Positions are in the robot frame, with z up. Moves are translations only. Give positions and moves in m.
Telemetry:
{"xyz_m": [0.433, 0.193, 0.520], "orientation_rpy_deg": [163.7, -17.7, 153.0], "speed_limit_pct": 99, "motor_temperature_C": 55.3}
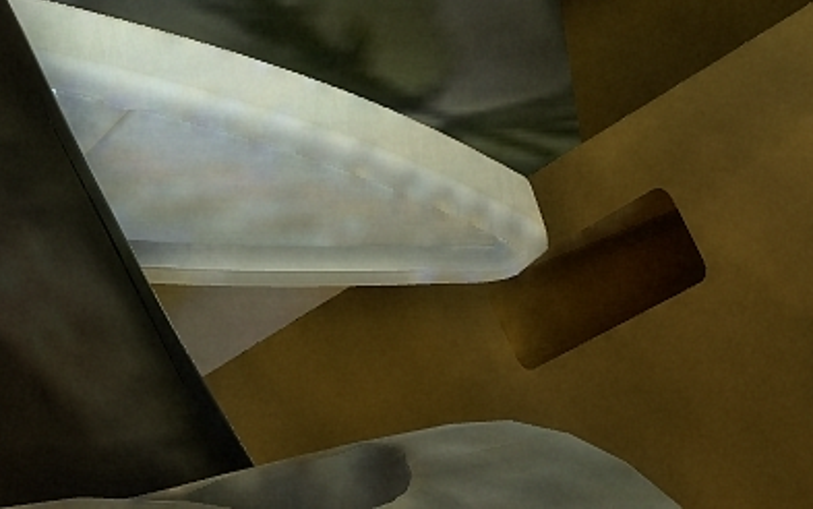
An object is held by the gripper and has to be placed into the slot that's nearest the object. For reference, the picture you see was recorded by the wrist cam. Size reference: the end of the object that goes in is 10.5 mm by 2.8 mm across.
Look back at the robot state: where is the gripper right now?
[0.433, 0.193, 0.520]
